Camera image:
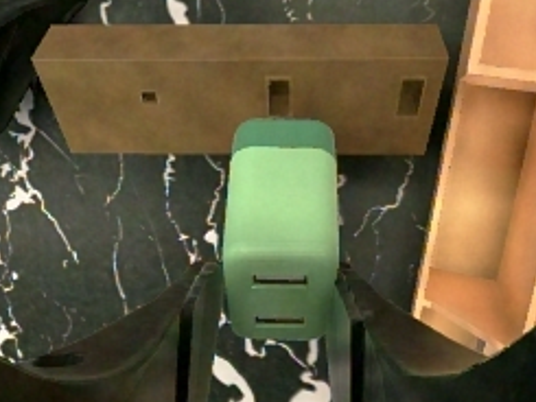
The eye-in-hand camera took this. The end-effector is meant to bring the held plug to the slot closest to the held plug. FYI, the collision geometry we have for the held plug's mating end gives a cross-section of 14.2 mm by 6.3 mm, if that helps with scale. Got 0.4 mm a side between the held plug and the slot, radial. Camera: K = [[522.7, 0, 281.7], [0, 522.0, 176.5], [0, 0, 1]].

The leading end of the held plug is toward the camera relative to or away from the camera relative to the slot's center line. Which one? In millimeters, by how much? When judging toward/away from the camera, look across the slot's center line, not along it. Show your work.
Leading end at (284, 133), slot at (279, 97)
Gap along the axis ≈ 18.2 mm
Pushed straight in, it lands at (285, 97)
Its miss has a component of 0.6 px toward the camera
Scale that way ≈ 2.34 px/mm
Offset = 0.6 / 2.34 = 0.3 mm
Answer: 0.3 mm toward
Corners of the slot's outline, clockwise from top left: (267, 79), (289, 79), (289, 115), (269, 115)
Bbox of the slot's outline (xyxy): [267, 79, 289, 115]
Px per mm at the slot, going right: 2.9
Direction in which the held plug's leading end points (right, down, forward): [0.02, -0.71, 0.70]
